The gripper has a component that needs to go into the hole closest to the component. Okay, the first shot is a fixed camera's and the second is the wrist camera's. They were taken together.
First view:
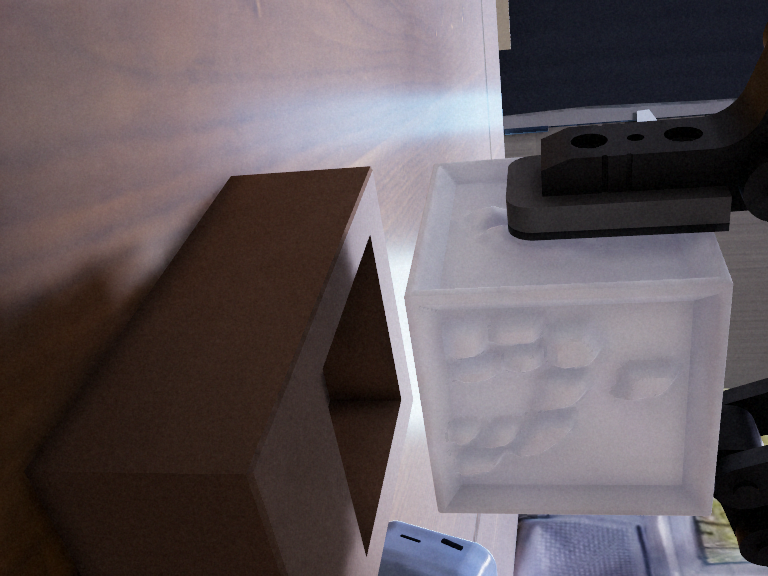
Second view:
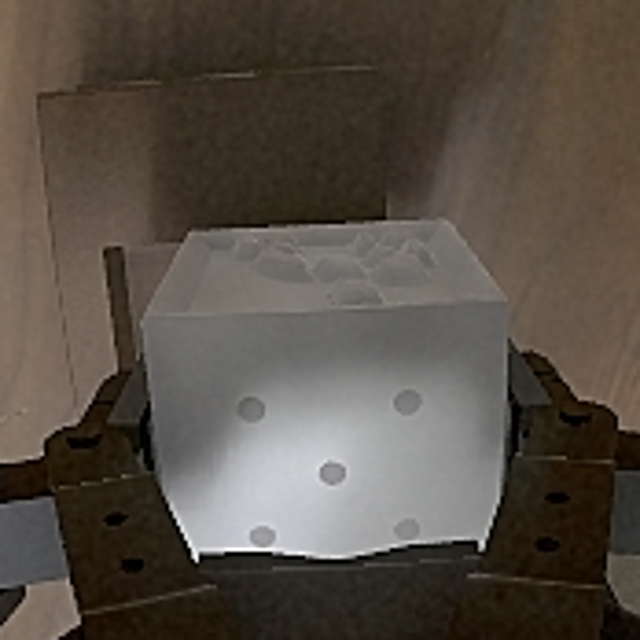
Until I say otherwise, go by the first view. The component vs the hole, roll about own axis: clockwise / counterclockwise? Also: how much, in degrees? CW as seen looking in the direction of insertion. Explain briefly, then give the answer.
Across its leading end, its midline runs from (419, 220) to (448, 424)
Matched to the hole, that would run from (419, 221) to (448, 423)
So it's rolled about 1° clockwise
So: 1 deg clockwise
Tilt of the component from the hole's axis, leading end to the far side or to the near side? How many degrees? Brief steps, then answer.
If it were straight, the component would be seen about 81° from end-on
It's seen about 82° from end-on
Its rear end leans 82 - 81 = 1° to the far side, so its leading end points to the near side
So: 1 deg to the near side
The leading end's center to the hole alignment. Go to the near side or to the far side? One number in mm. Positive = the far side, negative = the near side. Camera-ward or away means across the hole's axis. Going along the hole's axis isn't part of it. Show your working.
The first view: leading end at (435, 330), hole at (368, 389)
The second view: leading end at (324, 346), hole at (227, 352)
Let g be the gap along the axis, d the offset away from the first view's camera, and s the offset downward in the first view
s ≈ -12.9 mm
In the first view it looks 14.2 mm out along the axis: 0.97 g + 0.24 d + 0.01 s = 14.2
In the second view it looks -5.6 mm out along the axis: 0.37 g + 0.86 d - 0.35 s = -5.6
Solving: g = 19.8 mm, d = -20.3 mm
So: +20.3
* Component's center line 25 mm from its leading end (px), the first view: (556, 326)
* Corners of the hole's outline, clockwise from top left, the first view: (370, 233), (401, 399), (366, 558), (320, 375)
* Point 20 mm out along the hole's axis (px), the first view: (451, 389)
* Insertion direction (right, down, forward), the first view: [-0.97, 0.04, 0.22]
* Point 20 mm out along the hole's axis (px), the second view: (220, 385)
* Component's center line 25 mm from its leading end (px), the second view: (327, 397)
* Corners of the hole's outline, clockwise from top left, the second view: (102, 247), (336, 233), (347, 447), (130, 456)
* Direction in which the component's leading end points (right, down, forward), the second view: [0.00, -0.21, 0.98]
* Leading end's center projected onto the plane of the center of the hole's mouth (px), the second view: (321, 317)
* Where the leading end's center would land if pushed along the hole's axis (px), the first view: (345, 332)
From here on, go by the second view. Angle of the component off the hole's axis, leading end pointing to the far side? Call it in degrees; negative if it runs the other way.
-1
